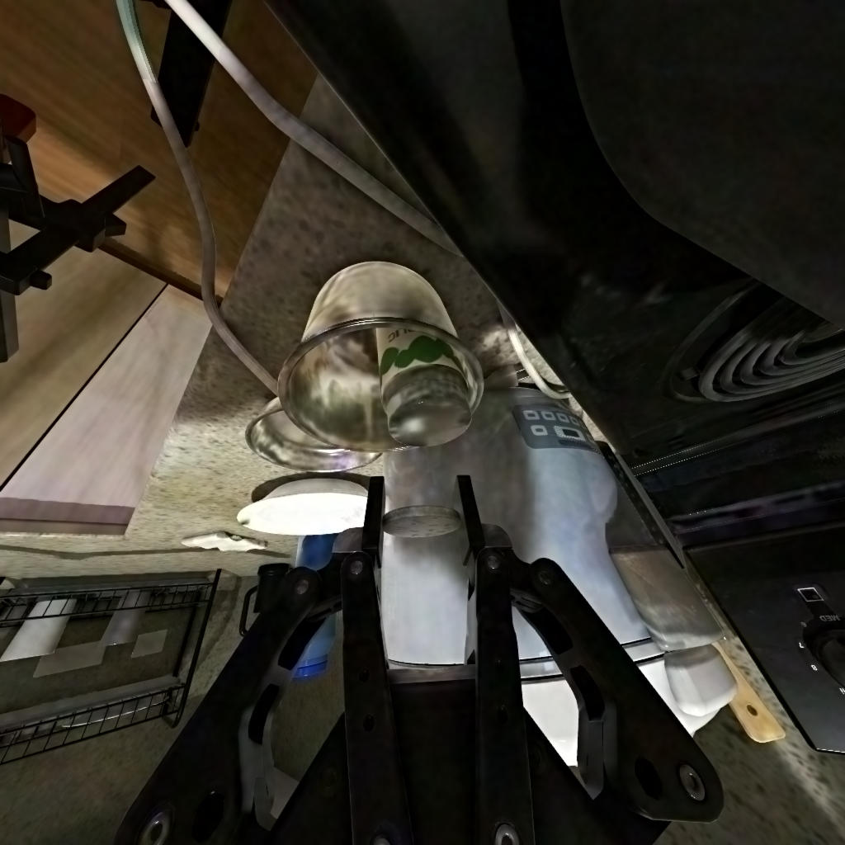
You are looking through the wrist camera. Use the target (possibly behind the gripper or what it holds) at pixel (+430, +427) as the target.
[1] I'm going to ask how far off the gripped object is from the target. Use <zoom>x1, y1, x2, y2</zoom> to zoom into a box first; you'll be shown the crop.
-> <zoom>290, 320, 500, 530</zoom>
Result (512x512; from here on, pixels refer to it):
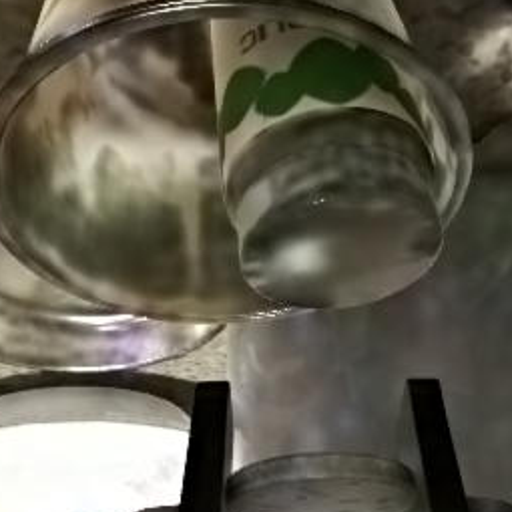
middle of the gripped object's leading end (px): [319, 482]
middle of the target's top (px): [343, 261]
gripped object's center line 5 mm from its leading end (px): [320, 507]
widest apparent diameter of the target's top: 206 px
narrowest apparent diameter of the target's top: 111 px
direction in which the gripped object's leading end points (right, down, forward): [-0.05, -0.80, 0.59]
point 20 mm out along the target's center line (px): [359, 353]
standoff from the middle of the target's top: 34.5 mm
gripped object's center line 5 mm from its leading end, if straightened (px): [322, 507]
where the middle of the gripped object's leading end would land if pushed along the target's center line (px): [300, 331]

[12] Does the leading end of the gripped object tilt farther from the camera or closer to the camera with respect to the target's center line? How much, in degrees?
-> farther, 3°

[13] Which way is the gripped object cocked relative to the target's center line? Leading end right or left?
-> right

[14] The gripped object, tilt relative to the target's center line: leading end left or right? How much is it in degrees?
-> right, 4°

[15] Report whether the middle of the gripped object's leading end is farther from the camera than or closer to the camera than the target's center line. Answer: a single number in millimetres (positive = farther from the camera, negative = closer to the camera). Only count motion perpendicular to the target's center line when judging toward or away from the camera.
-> 27.2
